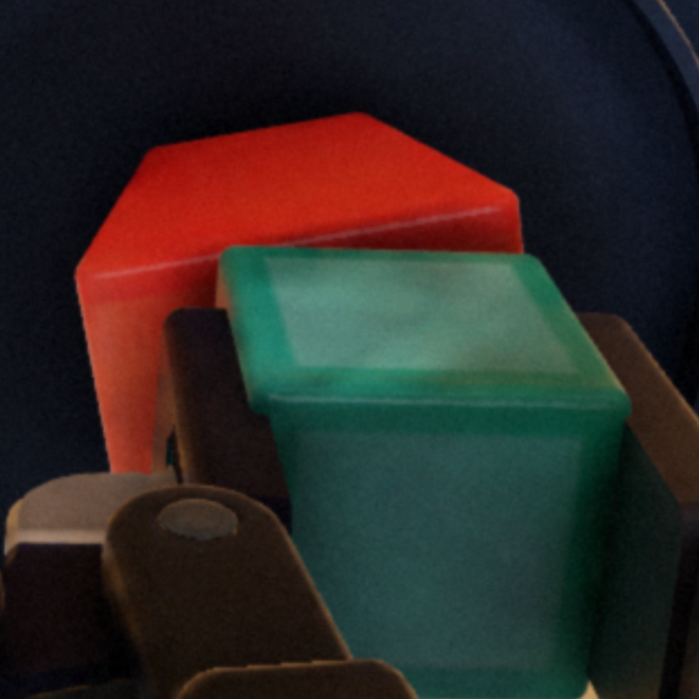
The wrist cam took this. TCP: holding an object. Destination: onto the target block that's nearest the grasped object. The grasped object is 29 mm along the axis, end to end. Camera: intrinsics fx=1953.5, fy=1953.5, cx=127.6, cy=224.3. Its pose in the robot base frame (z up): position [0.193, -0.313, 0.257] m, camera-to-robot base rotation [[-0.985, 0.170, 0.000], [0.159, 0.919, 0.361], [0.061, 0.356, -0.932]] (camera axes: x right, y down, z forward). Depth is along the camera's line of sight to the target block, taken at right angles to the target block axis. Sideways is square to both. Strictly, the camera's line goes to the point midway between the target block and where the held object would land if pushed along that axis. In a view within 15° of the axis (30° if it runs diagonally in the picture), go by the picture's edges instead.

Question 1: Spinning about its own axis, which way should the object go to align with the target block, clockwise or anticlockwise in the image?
It should go anticlockwise.
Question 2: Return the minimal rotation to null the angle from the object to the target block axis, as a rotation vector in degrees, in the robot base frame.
[0, -1, 0]
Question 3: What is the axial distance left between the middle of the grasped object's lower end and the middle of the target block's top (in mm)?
2.1
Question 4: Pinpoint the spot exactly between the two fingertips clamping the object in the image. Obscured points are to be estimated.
[377, 409]
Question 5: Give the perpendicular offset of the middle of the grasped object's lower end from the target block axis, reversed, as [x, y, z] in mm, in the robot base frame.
[4.0, 4.0, 0.0]
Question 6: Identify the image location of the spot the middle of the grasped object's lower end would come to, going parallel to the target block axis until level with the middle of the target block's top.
[362, 377]
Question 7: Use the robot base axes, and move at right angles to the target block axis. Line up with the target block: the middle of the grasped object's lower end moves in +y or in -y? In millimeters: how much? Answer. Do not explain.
4.0 mm +y
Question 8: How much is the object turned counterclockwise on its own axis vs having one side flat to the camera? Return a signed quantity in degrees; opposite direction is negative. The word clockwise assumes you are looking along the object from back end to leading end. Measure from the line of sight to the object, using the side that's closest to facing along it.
-24
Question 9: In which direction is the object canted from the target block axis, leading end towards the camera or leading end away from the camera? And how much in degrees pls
1° away
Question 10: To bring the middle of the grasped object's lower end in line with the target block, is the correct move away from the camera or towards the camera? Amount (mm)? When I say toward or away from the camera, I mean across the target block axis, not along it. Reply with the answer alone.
3.1 mm away
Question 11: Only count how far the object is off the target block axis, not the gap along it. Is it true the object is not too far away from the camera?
Yes
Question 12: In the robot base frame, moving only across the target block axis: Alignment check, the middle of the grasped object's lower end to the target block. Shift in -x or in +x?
+x
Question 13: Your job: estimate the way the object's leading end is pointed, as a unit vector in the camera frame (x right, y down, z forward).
[-0.05, -0.35, 0.93]
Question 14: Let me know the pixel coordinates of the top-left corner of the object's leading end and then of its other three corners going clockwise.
[218, 240], [541, 250], [504, 524], [198, 518]
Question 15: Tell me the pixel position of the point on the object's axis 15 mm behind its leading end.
[395, 465]
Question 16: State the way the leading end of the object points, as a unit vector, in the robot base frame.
[-0.01, 0.01, -1.00]
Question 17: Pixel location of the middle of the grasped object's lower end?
[366, 387]
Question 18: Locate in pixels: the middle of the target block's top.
[323, 423]
